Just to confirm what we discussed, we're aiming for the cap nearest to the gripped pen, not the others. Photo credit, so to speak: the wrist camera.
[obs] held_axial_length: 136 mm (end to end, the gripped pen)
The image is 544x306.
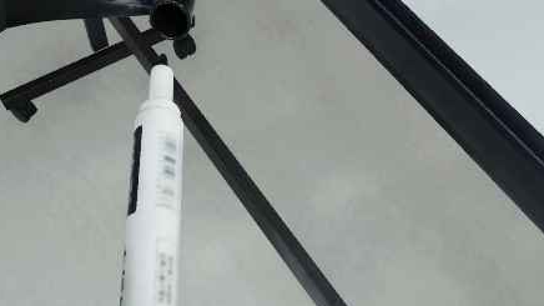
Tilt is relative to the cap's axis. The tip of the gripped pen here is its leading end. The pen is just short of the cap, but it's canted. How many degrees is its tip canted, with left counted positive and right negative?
+8.8°

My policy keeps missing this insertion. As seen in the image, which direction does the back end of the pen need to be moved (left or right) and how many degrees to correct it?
Left, 8.8 degrees

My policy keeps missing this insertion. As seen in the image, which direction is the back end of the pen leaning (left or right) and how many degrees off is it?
Right, 8.8 degrees

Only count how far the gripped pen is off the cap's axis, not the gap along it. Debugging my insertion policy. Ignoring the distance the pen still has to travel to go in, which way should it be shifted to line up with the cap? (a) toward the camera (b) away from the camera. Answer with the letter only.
a

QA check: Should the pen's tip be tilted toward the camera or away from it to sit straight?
The tip should be tilted 3.4° away from the camera.

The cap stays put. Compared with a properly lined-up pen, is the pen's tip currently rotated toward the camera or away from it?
The tip is rotated 3.4° toward the camera.

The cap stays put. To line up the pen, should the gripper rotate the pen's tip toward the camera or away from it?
Rotate the tip 3.4° away from the camera.

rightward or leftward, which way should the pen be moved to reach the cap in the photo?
leftward

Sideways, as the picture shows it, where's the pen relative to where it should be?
Too far right
